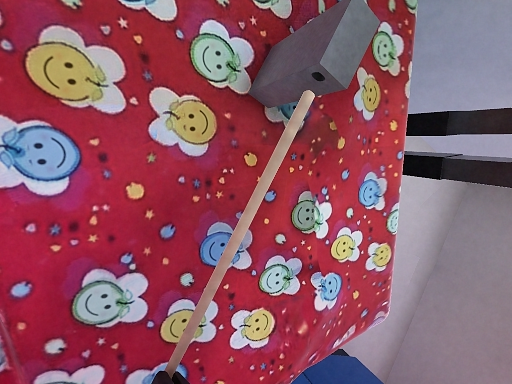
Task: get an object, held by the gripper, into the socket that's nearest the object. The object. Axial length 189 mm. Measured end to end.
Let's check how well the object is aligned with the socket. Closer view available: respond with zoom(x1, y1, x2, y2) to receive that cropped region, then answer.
zoom(250, 50, 380, 180)
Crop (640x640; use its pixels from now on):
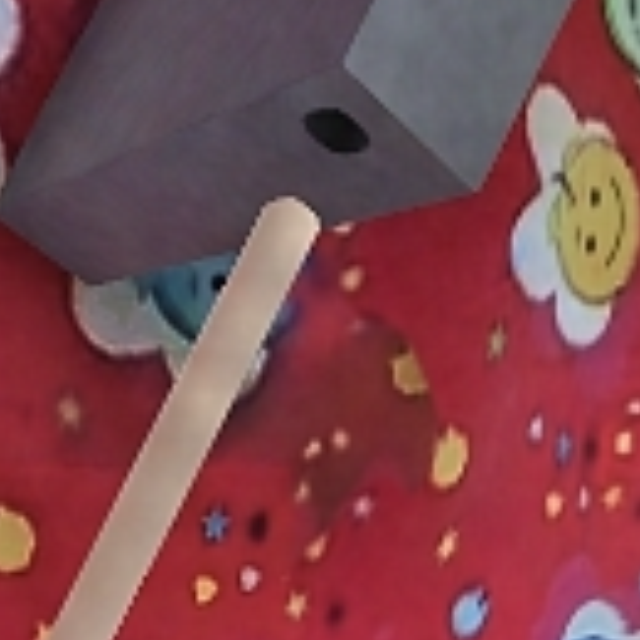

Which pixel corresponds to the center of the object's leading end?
(294, 212)

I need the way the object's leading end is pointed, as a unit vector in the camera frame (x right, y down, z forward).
[0.45, -0.89, 0.03]

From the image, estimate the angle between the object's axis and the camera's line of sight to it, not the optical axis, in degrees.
65

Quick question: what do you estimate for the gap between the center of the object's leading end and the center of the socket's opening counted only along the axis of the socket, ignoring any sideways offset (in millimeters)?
9.4

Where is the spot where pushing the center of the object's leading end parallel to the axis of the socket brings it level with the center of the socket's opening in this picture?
(342, 117)

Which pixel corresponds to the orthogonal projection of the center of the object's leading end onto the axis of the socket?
(289, 224)

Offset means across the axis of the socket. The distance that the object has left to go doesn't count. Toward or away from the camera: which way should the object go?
Away from the camera

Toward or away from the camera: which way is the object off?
Toward the camera

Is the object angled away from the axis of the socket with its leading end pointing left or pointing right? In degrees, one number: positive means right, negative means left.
0

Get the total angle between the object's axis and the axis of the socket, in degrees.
1
